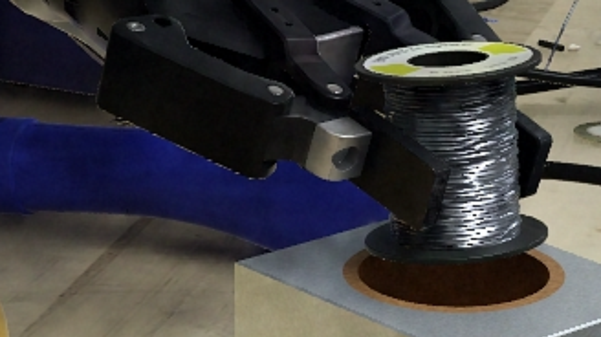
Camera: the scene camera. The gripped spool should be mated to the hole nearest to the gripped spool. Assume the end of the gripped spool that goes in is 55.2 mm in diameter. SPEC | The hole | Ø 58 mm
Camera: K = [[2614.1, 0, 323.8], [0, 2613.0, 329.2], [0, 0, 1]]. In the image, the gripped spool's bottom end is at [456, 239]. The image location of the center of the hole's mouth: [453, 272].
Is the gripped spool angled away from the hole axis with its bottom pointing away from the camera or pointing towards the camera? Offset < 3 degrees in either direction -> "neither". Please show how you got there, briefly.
If it were straight, the gripped spool would be seen about 70° from end-on
It's seen about 75° from end-on
Its tail end leans 75 - 70 = 5° away from the camera, so its bottom points towards the camera
Answer: towards
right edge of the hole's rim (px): [550, 275]
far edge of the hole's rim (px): [454, 240]
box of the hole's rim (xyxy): [358, 240, 549, 306]
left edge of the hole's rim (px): [357, 269]
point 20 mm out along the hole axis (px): [455, 209]
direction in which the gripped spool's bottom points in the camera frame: [0.07, 0.95, 0.29]
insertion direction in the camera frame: [-0.01, 0.93, 0.37]
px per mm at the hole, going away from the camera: 1.2
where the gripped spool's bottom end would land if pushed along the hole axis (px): [455, 273]
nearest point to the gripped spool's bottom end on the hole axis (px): [454, 239]
